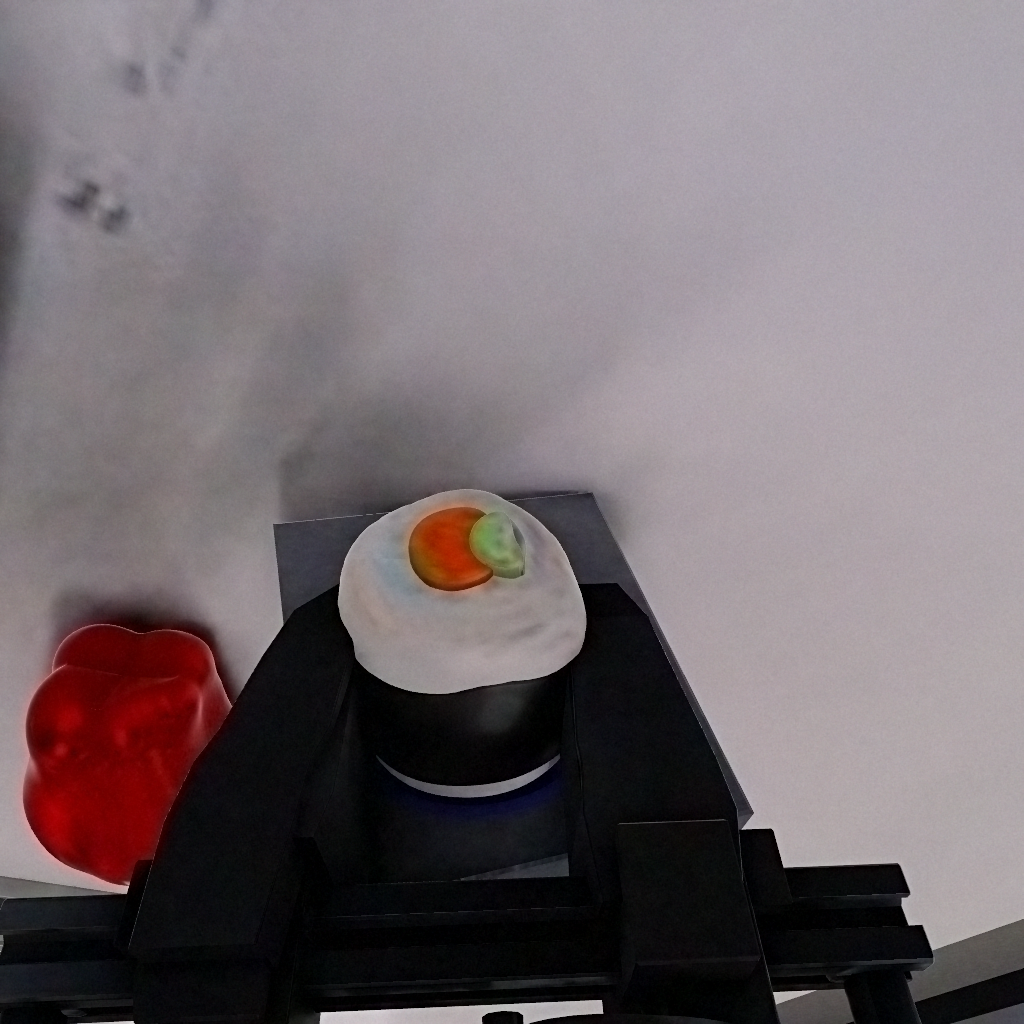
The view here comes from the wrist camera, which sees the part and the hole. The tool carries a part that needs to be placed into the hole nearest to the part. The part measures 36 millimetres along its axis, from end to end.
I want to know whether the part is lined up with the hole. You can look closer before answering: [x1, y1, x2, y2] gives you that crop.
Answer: [230, 474, 780, 1024]
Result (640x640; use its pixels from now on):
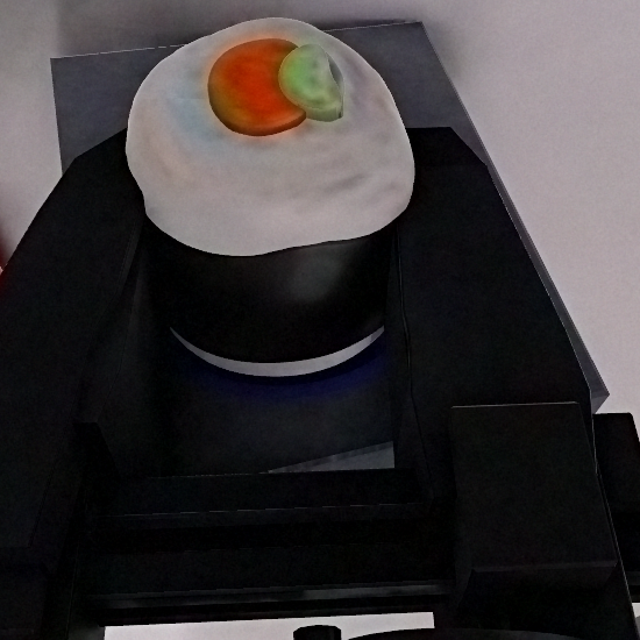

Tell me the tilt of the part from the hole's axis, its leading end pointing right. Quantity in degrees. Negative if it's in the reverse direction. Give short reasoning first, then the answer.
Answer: Leading end at [279, 272]
30 mm back along its center line: [272, 126]
If it were straight, that would be at [305, 134]
The difference has a component of 33.8 px left
At about 8.49 px/mm, that's 33.8 / 8.49 = 4.0 mm
Its back end leans asin(4.0 / 30) = 8° that way, so its leading end points right
Answer: 8

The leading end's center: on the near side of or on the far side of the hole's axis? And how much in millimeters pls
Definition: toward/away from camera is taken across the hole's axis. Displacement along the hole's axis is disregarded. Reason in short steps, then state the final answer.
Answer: Leading end at [279, 272], hole at [278, 269]
Gap along the axis ≈ 2.5 mm
Pushed straight in, it lands at [278, 282]
Its miss has a component of 12.4 px to the near side
Scale that way ≈ 6.14 px/mm
Offset = 12.4 / 6.14 = 2.0 mm
Answer: 2.0 mm to the near side
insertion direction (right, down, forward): [-0.14, 0.71, 0.69]
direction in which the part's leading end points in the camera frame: [-0.01, 0.74, 0.67]
